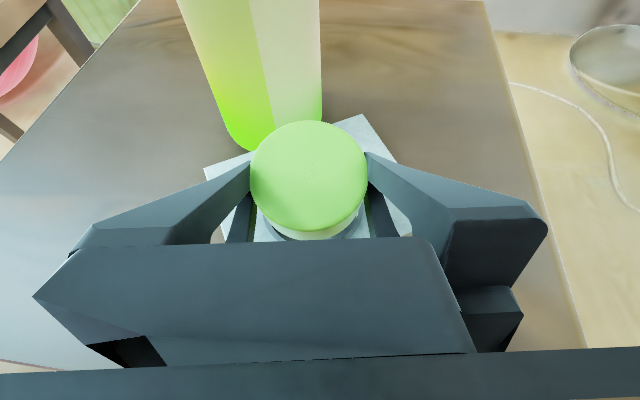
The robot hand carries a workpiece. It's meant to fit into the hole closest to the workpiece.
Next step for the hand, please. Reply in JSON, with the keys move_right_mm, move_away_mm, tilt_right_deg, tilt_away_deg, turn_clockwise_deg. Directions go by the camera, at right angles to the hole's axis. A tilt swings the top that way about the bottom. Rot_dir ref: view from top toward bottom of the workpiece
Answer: {"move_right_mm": 0.5, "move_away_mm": 4.6, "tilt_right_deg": 1, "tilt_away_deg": 11, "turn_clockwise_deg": 0}

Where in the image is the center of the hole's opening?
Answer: (312, 204)

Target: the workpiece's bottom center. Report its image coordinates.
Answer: (310, 190)

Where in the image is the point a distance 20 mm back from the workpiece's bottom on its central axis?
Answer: (308, 173)

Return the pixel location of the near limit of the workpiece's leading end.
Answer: (315, 241)

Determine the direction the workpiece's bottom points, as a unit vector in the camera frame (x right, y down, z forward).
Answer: [0.01, 0.31, 0.95]

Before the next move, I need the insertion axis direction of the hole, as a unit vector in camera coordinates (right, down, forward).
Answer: [0.02, 0.49, 0.87]

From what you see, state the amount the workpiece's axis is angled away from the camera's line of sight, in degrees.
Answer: 20°

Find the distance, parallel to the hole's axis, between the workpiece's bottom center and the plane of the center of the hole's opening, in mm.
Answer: 22.4 mm

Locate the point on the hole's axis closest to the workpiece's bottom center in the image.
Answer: (310, 181)

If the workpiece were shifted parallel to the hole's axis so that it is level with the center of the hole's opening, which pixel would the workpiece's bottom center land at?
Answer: (312, 212)
